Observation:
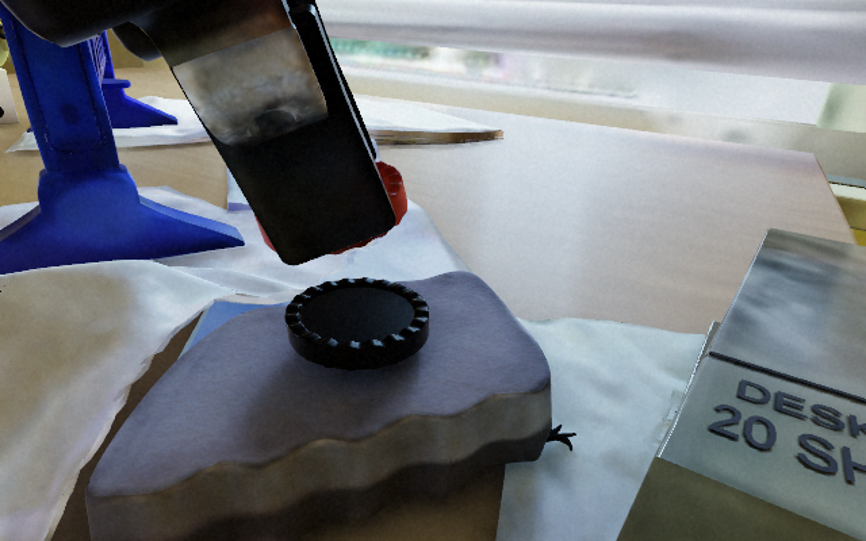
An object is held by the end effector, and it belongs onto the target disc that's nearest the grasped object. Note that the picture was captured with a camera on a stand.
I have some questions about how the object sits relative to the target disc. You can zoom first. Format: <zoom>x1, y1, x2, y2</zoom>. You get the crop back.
<zoom>220, 120, 510, 410</zoom>
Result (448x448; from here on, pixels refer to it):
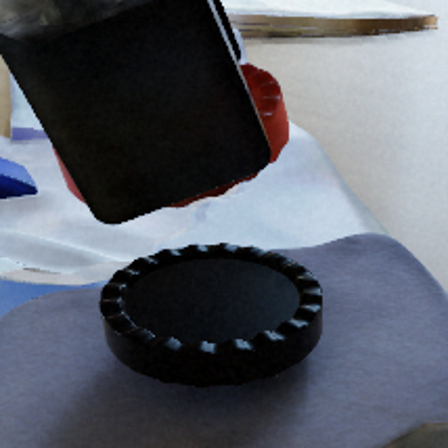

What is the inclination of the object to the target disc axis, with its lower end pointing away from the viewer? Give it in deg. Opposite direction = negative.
7

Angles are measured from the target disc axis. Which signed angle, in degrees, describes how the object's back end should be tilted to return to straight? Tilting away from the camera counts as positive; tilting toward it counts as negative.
+7°

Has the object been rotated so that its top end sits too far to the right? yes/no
no

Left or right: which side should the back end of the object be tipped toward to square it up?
Right

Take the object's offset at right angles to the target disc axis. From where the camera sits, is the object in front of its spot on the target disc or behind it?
behind

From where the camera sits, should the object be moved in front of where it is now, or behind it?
in front

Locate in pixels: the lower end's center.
[179, 150]

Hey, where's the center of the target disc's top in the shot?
[212, 289]

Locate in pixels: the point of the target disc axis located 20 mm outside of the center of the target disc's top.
[210, 156]

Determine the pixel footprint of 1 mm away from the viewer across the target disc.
3.5

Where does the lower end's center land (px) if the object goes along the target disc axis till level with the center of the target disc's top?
[183, 272]

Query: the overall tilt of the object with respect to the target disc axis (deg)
14
